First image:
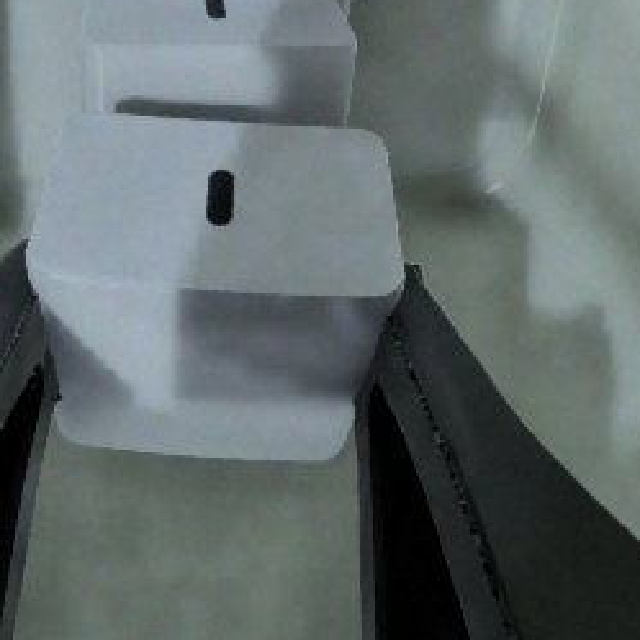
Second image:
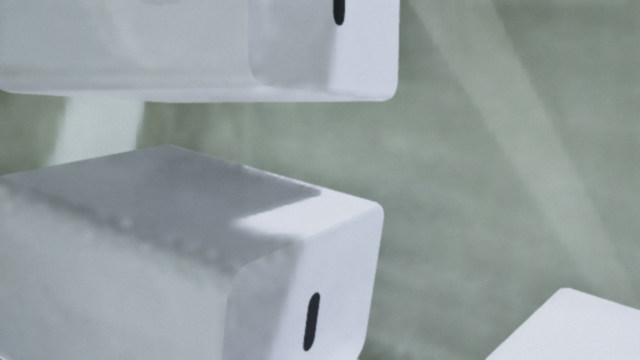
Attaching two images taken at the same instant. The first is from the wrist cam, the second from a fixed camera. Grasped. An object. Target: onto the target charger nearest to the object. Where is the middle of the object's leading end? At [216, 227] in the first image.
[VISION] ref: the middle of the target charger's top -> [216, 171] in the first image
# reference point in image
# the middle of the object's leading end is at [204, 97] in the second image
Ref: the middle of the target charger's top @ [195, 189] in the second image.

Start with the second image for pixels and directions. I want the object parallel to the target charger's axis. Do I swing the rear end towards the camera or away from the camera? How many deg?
12 degrees towards
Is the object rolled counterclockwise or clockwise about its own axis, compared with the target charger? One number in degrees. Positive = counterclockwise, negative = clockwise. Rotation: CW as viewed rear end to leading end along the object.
0
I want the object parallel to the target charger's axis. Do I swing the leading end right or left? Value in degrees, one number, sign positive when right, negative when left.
-5
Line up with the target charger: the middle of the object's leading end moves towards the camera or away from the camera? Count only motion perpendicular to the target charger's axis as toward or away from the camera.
towards
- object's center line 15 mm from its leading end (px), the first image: [210, 316]
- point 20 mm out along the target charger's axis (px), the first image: [229, 256]
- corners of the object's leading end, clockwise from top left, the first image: [71, 105], [379, 125], [331, 316], [87, 300]
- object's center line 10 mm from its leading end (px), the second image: [204, 24]
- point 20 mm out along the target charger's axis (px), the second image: [207, 48]
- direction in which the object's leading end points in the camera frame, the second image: [-0.01, 1.00, 0.06]
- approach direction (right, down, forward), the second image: [-0.12, 0.96, 0.26]
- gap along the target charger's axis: 13.1 mm
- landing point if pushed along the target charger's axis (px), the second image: [196, 187]
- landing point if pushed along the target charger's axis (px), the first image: [208, 173]
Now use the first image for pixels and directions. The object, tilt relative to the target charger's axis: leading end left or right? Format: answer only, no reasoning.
right
